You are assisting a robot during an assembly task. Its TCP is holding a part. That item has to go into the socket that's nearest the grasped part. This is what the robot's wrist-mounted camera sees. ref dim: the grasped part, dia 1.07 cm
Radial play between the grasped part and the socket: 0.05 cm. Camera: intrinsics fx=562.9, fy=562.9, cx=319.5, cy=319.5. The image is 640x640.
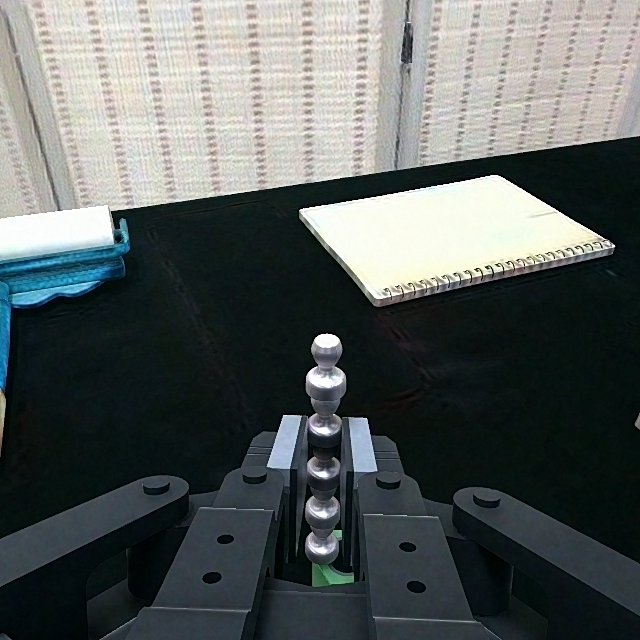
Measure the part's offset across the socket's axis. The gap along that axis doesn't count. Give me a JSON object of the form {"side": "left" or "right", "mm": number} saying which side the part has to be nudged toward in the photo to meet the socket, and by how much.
{"side": "right", "mm": 8.0}
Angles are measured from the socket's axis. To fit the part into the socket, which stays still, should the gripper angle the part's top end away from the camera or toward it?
Angle the top end 7 degrees toward the camera.
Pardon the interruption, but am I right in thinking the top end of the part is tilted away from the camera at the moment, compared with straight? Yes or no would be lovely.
Yes
